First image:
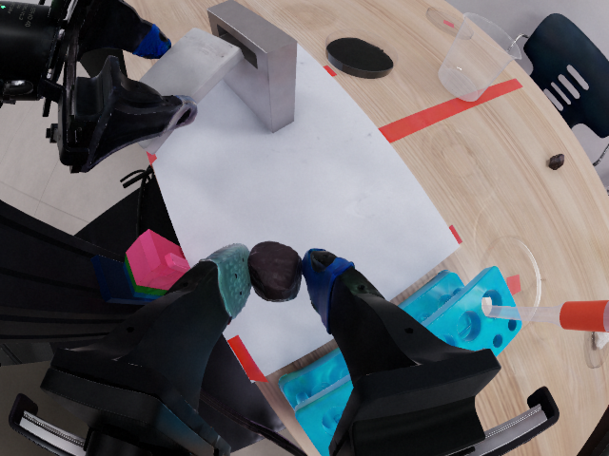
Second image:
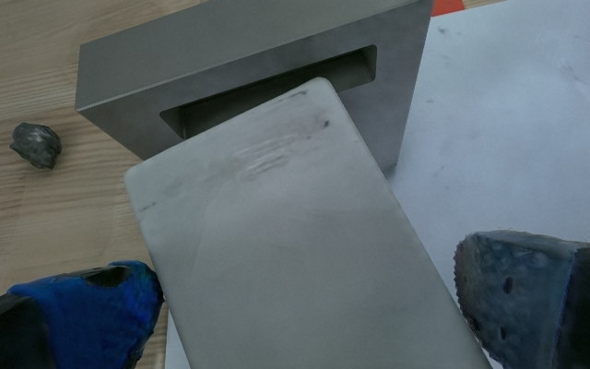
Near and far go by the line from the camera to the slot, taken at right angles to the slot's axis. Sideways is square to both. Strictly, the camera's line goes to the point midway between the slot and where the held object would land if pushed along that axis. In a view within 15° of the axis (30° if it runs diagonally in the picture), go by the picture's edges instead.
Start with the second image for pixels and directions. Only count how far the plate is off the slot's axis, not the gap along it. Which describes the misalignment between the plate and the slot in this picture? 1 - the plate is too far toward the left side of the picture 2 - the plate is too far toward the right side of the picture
1
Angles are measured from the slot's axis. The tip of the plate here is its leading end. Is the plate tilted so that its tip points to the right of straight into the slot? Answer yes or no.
no
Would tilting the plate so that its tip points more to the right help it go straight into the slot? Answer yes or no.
yes
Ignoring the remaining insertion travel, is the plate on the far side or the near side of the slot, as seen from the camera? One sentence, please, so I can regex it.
It is on the far side.
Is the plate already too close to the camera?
No
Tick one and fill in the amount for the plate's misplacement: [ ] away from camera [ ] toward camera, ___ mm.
Away from camera, 1.1 mm
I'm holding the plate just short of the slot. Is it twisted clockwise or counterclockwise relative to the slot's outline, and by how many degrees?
Clockwise, 3 degrees.
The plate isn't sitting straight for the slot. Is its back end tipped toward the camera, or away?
Away
